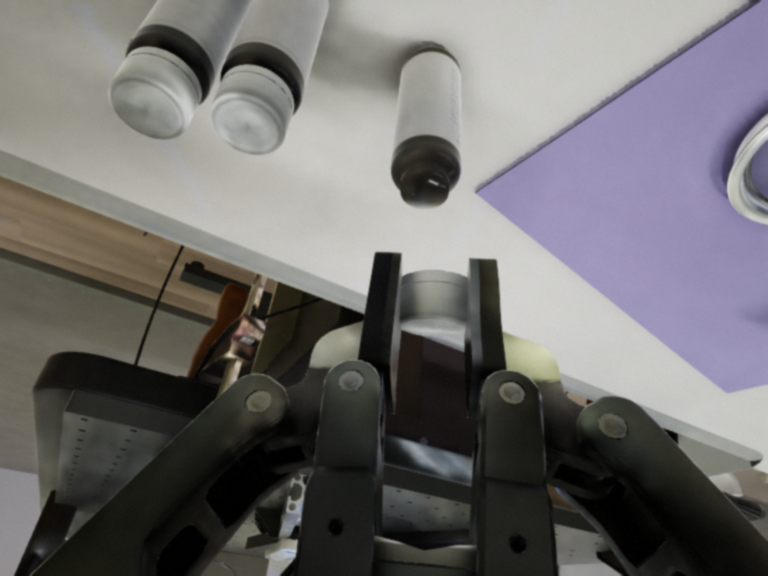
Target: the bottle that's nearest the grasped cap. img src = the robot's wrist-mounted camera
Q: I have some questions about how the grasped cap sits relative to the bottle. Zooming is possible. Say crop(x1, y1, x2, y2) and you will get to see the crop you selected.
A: crop(300, 120, 570, 390)
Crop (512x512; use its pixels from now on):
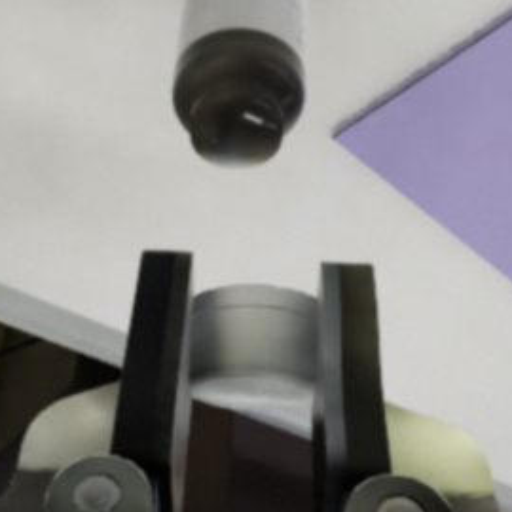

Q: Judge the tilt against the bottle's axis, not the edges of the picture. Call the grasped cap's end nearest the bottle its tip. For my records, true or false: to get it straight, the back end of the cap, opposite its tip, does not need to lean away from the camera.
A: True

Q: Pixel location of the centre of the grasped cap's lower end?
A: (256, 309)

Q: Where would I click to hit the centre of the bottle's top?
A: (235, 137)

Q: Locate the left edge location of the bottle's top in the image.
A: (189, 136)

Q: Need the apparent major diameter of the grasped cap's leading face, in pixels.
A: 141

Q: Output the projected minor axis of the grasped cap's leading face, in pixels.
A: 49

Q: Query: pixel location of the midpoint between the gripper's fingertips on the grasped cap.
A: (256, 306)

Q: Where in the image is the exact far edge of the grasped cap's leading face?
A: (255, 332)

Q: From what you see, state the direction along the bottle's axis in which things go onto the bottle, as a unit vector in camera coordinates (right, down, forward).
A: [0.08, -0.82, 0.56]

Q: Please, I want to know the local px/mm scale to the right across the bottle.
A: 5.8

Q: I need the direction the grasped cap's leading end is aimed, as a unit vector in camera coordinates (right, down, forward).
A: [0.08, -0.94, 0.33]

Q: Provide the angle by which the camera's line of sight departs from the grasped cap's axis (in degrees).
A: 70

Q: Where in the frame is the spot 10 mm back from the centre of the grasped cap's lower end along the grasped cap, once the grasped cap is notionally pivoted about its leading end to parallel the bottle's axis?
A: (255, 365)

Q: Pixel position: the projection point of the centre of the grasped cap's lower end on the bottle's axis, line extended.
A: (226, 306)

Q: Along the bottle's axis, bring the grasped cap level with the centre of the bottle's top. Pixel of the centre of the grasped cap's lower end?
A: (262, 139)
